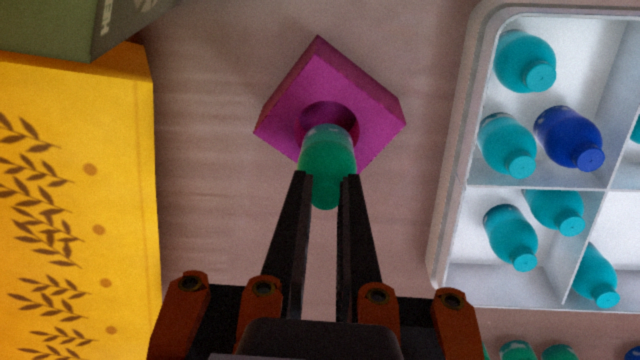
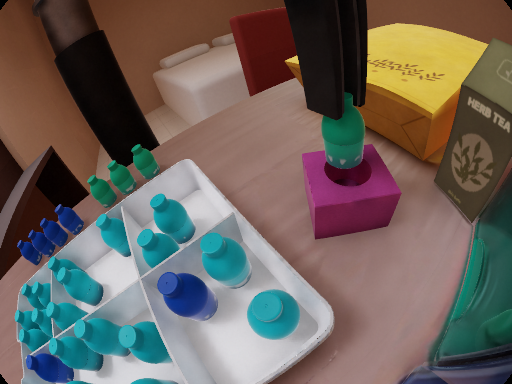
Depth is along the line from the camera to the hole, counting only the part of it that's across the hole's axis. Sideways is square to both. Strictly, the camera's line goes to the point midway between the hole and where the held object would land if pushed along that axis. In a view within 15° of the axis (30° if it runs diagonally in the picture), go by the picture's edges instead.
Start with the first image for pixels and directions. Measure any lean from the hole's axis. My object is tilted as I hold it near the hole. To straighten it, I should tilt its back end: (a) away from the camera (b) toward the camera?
b
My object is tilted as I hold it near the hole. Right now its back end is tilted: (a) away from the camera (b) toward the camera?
a
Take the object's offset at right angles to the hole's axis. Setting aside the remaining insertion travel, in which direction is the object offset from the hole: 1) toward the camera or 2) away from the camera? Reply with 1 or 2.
2
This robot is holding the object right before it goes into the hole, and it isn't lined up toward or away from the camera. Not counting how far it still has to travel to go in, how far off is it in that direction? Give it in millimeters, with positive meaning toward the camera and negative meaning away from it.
-3.1 mm
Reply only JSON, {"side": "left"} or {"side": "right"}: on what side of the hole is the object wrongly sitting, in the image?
{"side": "right"}
